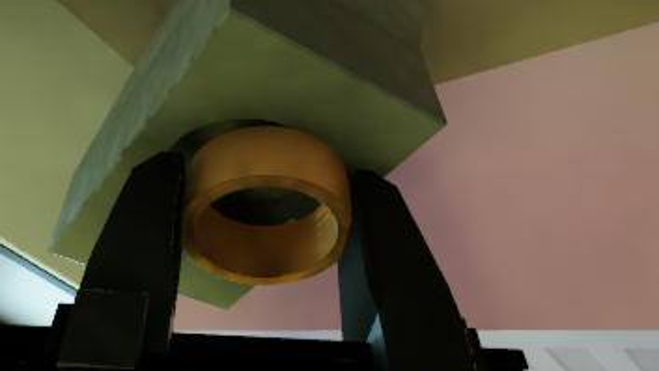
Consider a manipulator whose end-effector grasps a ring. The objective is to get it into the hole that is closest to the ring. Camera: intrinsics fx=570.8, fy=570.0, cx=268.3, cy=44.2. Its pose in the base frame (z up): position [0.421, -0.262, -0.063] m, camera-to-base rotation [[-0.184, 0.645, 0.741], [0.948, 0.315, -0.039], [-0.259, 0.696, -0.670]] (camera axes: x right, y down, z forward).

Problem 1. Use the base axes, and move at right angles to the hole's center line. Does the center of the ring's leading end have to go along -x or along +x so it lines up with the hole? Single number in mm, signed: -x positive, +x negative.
-1.0
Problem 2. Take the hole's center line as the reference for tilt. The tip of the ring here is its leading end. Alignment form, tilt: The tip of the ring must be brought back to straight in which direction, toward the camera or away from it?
The tip must be brought back 2° toward the camera.
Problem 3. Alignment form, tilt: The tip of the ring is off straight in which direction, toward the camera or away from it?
The tip is off straight by 2° away from the camera.
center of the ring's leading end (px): (265, 184)
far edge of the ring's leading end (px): (264, 234)
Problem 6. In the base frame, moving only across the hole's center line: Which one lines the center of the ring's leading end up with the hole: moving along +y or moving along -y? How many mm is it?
-y, 4.8 mm
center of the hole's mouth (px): (245, 178)
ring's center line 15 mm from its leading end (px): (266, 235)
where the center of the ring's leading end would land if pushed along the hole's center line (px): (265, 178)
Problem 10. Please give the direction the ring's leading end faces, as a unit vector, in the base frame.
[0.24, -0.22, -0.95]
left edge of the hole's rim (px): (161, 178)
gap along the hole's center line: 1.9 mm
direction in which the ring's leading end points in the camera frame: [-0.01, -0.58, 0.82]
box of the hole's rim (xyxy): [161, 118, 328, 228]
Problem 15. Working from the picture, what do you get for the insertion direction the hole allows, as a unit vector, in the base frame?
[0.21, -0.23, -0.95]
